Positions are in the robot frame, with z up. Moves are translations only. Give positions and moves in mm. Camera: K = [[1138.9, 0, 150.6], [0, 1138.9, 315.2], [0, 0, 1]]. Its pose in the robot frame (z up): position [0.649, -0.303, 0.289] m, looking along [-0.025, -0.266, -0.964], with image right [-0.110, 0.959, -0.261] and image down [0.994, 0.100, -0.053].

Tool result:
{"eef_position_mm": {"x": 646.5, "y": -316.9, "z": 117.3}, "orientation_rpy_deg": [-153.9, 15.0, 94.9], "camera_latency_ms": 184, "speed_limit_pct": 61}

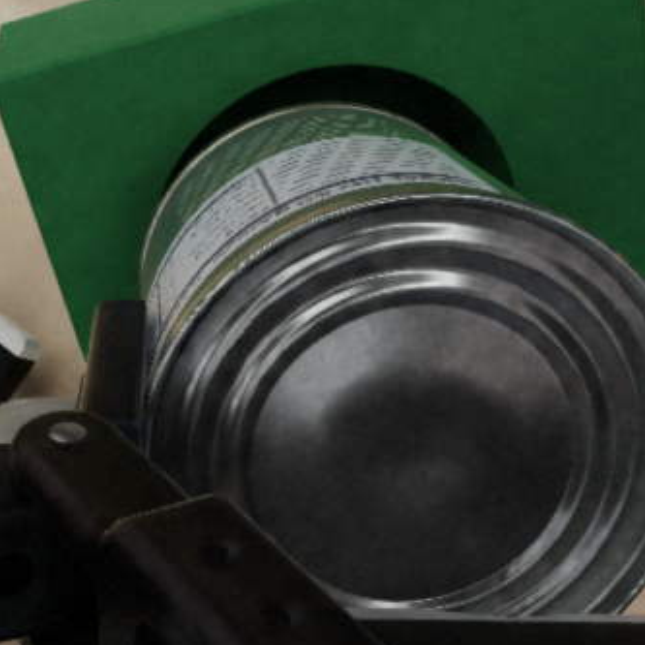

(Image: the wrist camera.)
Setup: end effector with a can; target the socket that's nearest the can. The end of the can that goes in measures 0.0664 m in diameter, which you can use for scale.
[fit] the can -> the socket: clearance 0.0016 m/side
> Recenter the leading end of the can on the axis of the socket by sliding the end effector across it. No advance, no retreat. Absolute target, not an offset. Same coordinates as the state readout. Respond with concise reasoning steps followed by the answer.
Now at {"x": 646.5, "y": -316.9, "z": 117.3}
Move by {"x": -3.1, "y": 4.4, "z": 0.0}
x: 646.5 - 3.1 = 643.4
y: -316.9 + 4.4 = -312.5
z: 117.3 + 0.0 = 117.3
Final answer: {"x": 643.4, "y": -312.5, "z": 117.3}

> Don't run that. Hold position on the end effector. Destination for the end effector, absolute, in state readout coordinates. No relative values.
{"x": 646.5, "y": -316.9, "z": 117.3}
